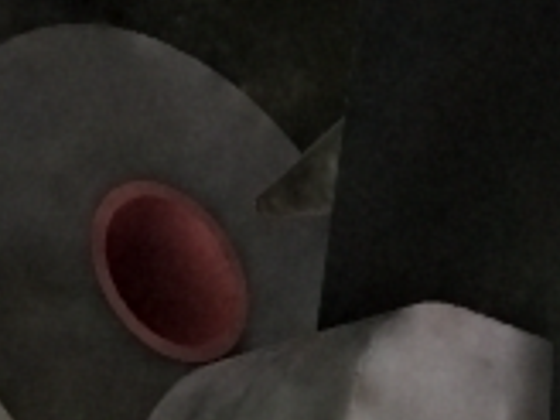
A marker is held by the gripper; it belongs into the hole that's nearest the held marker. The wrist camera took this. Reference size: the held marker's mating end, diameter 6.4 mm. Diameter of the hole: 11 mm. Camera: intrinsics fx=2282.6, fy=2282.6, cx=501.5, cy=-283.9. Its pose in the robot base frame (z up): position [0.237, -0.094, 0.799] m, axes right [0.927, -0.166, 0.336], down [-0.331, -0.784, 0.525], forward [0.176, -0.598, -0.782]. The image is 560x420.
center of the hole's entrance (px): [171, 269]
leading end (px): [260, 208]
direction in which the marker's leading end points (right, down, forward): [-0.69, 0.41, 0.60]
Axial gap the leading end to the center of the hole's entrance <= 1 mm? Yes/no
no
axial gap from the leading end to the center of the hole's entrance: 0.0076 m
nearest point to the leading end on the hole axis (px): [243, 216]
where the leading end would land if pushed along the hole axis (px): [188, 261]
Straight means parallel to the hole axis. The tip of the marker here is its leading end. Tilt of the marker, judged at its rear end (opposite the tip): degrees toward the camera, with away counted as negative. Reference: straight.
9.6°
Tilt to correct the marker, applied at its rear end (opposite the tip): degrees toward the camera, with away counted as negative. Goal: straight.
-9.6°
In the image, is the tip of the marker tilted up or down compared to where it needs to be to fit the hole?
up
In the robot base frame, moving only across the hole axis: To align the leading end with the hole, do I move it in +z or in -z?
+z
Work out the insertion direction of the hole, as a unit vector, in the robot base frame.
[-0.75, -0.60, -0.28]
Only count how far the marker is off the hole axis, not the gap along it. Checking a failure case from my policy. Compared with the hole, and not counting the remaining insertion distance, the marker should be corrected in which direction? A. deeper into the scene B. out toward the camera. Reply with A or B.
B
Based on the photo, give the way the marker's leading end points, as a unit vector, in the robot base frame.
[-0.67, -0.57, -0.48]
